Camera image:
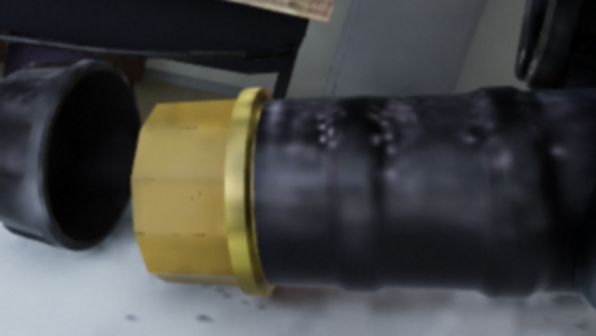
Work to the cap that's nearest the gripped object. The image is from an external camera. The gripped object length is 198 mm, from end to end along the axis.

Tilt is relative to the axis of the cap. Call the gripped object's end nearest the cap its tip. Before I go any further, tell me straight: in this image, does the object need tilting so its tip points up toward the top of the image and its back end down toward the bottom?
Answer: Yes

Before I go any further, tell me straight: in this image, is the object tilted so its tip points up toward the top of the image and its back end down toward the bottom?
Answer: No

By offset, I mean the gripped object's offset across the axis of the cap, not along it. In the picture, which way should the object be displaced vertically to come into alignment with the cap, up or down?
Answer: Up
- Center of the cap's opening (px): (100, 155)
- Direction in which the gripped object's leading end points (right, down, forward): [-0.96, 0.03, 0.29]
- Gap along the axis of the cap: 22.1 mm
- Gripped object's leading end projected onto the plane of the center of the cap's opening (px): (95, 179)
